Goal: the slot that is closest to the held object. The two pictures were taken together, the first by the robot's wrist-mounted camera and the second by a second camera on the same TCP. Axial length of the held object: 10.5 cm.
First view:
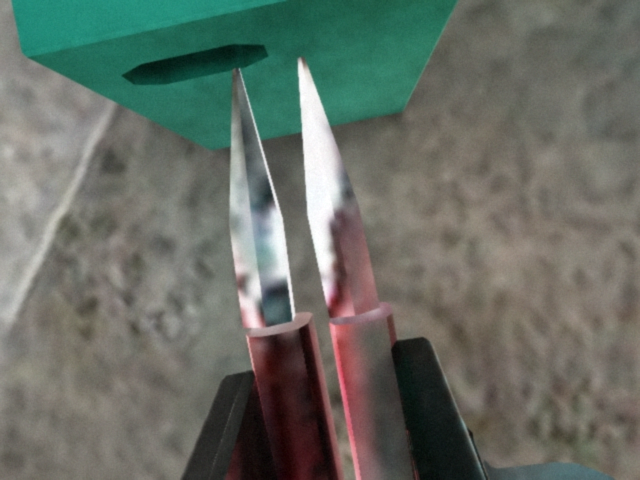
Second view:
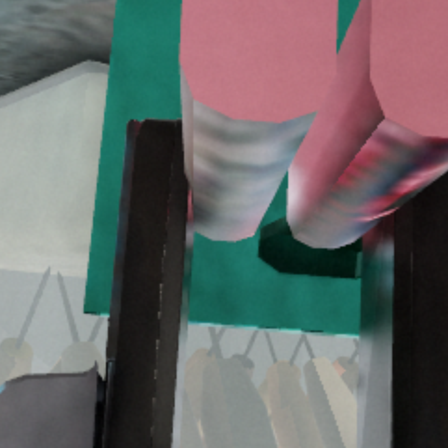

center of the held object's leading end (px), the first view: x=267, y=62
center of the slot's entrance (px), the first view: x=196, y=65
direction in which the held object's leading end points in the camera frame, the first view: [-0.18, -0.98, -0.04]
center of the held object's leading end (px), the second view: x=263, y=224
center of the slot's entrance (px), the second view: x=321, y=247
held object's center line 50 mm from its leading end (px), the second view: x=290, y=170
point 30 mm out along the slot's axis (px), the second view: x=346, y=227
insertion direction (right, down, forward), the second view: [-0.09, 0.11, 0.99]
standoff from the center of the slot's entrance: 1 mm
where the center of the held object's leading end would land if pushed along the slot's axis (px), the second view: x=262, y=224
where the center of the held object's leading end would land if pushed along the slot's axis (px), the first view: x=267, y=58
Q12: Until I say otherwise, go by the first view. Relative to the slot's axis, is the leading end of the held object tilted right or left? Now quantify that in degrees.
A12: 0°
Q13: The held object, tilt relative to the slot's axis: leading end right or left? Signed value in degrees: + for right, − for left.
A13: 0
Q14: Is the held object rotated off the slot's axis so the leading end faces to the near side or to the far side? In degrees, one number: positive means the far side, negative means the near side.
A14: -1
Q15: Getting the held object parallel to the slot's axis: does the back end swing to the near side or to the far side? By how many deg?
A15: near side, 1°
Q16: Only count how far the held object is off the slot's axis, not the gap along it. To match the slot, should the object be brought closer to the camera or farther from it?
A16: Closer
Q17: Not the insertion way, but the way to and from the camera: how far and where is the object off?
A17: 1 mm too far from the camera
